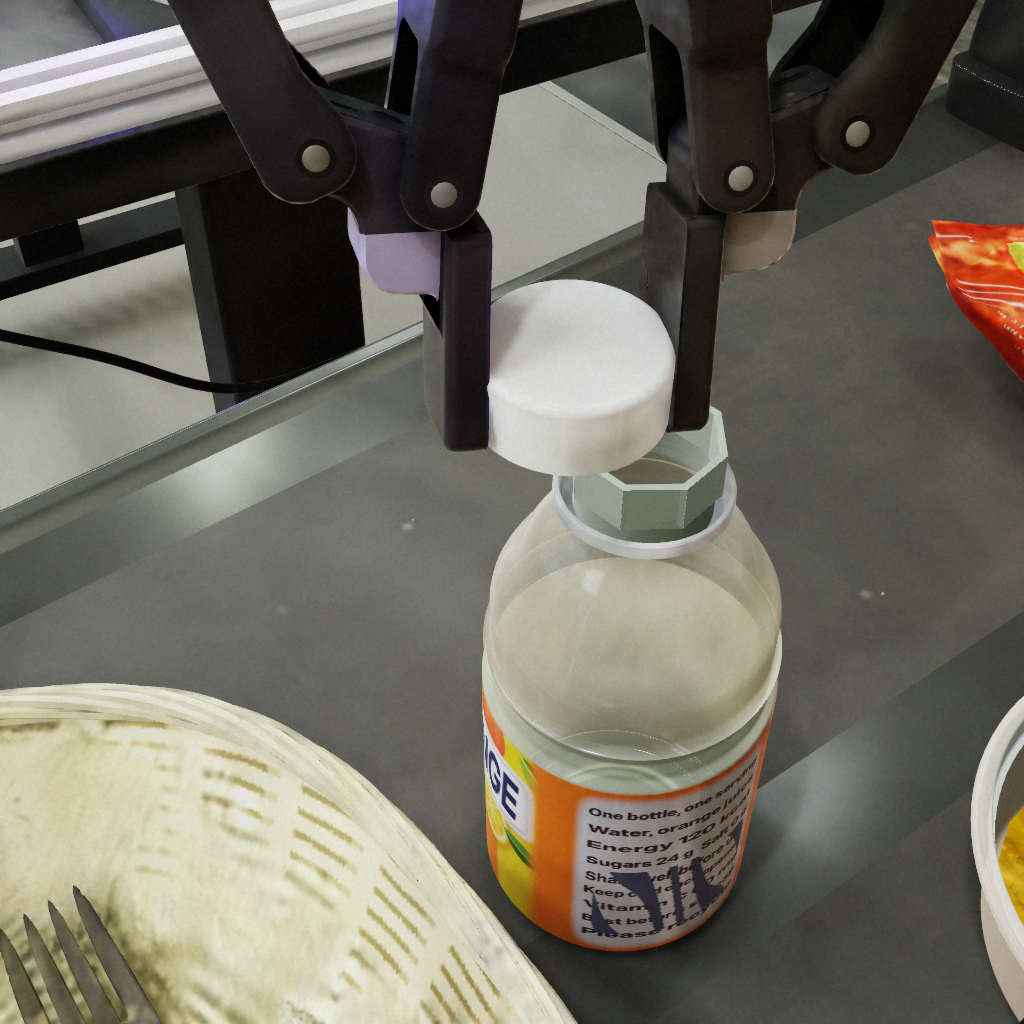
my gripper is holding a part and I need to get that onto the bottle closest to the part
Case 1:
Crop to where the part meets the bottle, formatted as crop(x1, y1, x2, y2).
crop(330, 150, 840, 660)
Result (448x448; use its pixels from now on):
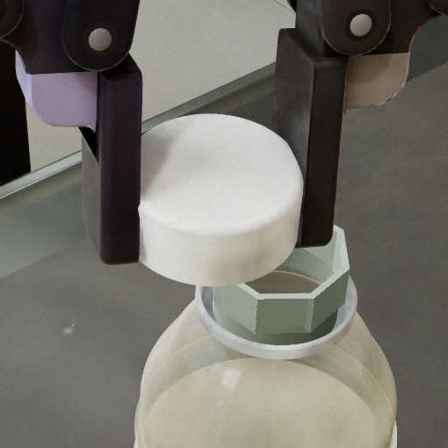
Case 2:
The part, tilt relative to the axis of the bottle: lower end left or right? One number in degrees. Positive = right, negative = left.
0
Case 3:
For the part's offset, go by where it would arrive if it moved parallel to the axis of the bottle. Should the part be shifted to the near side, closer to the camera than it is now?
No
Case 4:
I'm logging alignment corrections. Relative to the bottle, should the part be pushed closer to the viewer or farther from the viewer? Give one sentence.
It should be pushed farther from the viewer.
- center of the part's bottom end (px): (209, 223)
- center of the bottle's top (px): (281, 249)
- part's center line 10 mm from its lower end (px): (212, 184)
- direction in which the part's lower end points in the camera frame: [-0.02, 0.68, 0.74]
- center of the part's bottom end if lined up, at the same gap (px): (286, 204)
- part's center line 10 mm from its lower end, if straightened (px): (211, 184)
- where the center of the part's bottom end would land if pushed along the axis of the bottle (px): (207, 269)
